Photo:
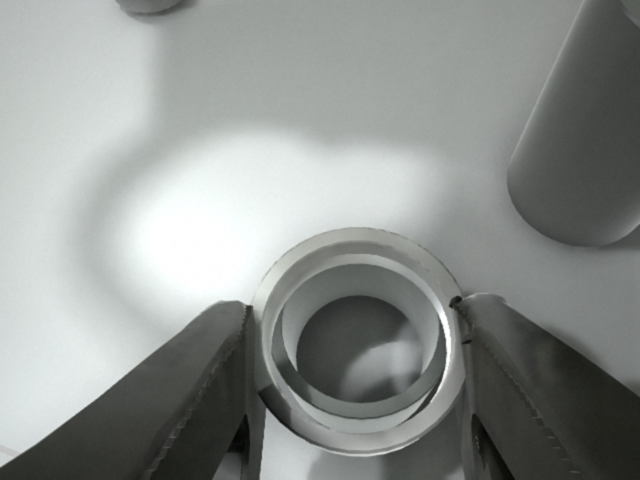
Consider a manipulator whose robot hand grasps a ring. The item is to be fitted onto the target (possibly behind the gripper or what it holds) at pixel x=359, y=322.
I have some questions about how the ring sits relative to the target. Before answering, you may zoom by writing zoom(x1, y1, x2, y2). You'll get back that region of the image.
zoom(210, 120, 570, 480)
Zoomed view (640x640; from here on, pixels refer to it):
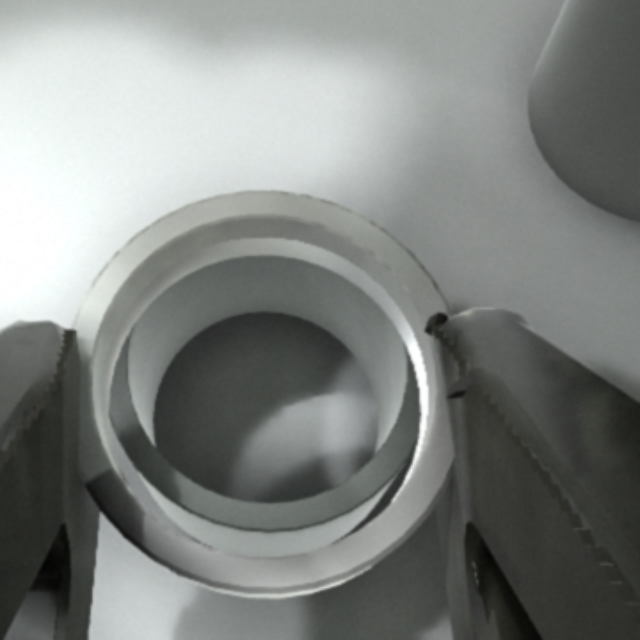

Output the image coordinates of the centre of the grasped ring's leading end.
[263, 402]

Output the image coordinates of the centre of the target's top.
[266, 359]

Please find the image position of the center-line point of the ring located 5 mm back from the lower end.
[262, 386]

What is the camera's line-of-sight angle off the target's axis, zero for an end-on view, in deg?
15°

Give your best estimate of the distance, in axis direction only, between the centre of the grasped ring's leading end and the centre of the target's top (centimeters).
0.62 cm

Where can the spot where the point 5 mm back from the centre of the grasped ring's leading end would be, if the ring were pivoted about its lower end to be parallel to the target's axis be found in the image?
[263, 384]

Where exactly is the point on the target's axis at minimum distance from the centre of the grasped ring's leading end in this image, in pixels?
[266, 336]

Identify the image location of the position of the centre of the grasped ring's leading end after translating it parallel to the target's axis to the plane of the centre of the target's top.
[263, 420]

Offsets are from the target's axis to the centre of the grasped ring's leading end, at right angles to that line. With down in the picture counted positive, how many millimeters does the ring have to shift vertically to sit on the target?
-4.8 mm

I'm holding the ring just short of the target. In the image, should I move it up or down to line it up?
up

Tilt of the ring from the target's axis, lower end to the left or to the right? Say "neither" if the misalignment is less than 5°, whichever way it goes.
neither

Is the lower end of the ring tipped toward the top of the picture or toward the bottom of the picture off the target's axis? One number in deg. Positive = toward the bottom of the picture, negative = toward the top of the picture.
-1
